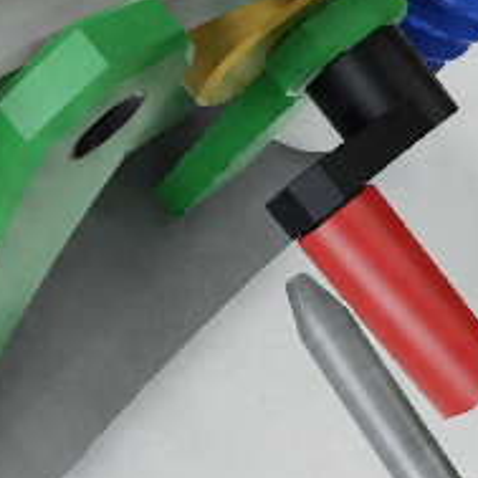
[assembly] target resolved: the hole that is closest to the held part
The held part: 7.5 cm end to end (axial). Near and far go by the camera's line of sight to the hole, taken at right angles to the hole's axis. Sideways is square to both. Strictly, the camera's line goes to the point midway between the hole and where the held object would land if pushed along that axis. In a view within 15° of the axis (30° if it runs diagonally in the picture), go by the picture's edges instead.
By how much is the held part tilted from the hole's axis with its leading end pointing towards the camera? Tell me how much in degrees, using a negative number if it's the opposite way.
-25
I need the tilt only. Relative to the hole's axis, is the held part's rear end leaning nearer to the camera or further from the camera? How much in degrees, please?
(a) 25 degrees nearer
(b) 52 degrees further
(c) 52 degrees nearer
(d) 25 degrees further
a
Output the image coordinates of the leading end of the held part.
(296, 280)
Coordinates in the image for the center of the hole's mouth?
(107, 125)
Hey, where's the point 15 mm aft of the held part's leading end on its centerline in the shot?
(370, 393)
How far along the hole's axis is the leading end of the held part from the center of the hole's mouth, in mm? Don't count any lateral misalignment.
26.5 mm
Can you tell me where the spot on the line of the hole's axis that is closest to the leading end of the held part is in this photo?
(260, 311)
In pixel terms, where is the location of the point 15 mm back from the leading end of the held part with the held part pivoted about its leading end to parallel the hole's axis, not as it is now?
(381, 382)
